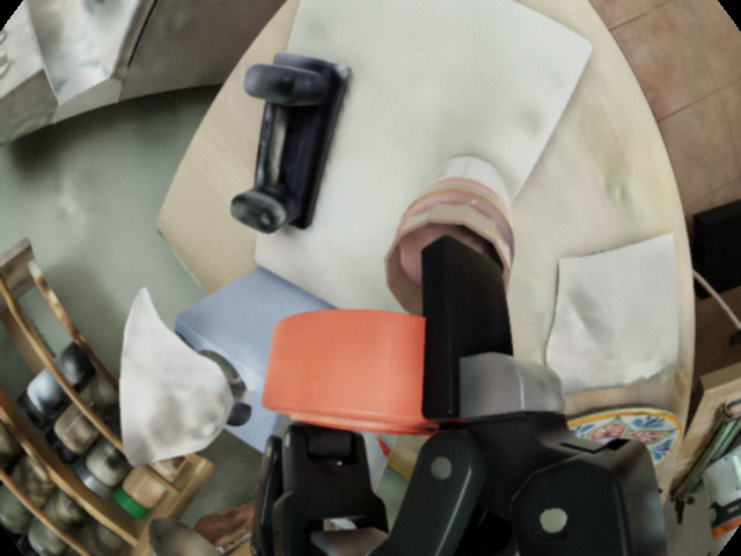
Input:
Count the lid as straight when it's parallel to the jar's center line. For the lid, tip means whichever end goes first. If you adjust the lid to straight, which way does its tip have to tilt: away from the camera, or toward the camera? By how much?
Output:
Away from the camera, 23 degrees

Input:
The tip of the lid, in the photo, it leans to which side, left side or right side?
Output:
left

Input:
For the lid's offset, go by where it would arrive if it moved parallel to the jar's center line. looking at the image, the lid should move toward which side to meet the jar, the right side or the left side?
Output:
the right side
